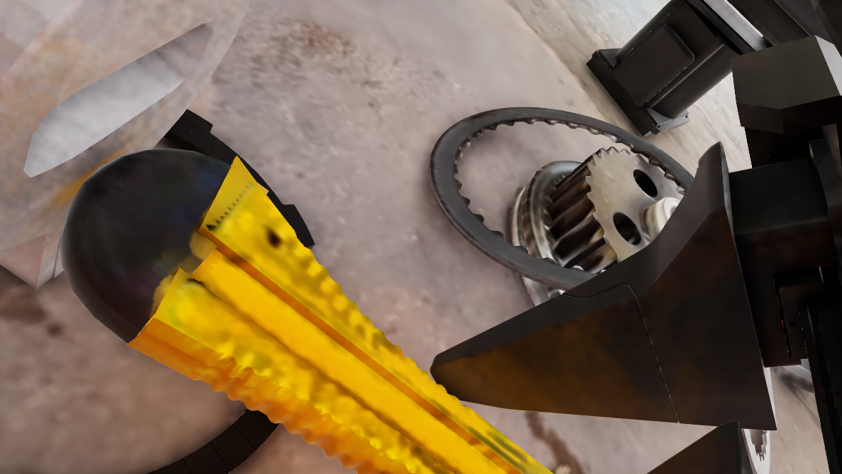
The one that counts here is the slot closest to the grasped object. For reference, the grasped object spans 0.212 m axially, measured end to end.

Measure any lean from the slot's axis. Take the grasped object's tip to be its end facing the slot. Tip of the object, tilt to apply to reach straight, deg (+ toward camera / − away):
-2.8°
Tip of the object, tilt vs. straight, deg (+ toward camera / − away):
2.8°
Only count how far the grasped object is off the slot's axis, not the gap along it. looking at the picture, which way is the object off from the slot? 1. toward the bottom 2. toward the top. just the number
1
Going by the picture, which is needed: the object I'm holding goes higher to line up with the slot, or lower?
higher
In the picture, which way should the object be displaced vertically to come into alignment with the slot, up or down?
Up
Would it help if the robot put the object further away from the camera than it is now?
No
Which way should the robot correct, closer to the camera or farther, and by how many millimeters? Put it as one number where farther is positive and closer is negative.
-14.7 mm
